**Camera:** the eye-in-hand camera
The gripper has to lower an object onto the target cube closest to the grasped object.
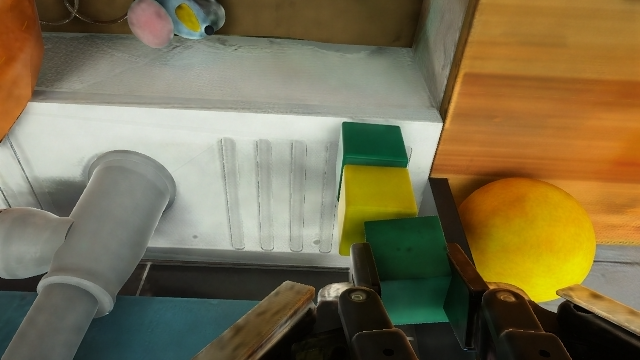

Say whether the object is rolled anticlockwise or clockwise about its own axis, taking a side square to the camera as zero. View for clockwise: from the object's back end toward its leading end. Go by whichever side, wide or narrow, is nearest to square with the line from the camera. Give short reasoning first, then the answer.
Across its leading end, its midline runs from (365, 244) to (436, 239)
Square to the camera, that would run from (366, 247) to (436, 236)
So it's rolled about 6° clockwise
So: clockwise
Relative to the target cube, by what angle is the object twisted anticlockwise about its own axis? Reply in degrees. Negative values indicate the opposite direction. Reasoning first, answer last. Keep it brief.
Across its leading end, its midline runs from (365, 244) to (436, 239)
Matched to the target cube, that would run from (366, 240) to (435, 243)
So it's rolled about 11° anticlockwise
So: 11
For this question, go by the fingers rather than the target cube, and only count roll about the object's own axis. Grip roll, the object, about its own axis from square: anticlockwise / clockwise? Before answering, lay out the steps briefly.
Across its leading end, its midline runs from (365, 244) to (436, 239)
Square in the fingers, that would run from (365, 242) to (436, 241)
So it's rolled about 7° anticlockwise
So: anticlockwise
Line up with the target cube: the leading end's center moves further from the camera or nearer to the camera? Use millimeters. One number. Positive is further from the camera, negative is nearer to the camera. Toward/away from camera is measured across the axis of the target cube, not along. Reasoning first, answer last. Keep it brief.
Leading end at (401, 242), target cube at (376, 236)
Gap along the axis ≈ 1.7 mm
Pushed straight on, it lands at (400, 238)
Its miss has a component of 5.6 px further from the camera
Scale that way ≈ 1.6 px/mm
Offset = 5.6 / 1.6 = 3.5 mm
So: -3.5
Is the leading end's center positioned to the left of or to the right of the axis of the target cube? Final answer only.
right
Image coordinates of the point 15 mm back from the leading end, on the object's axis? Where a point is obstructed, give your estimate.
(406, 271)
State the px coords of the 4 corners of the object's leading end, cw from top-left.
(363, 220), (438, 214), (435, 261), (368, 266)
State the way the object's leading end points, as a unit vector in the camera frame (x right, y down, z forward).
[0.01, -0.65, 0.76]
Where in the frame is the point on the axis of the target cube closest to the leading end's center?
(377, 239)
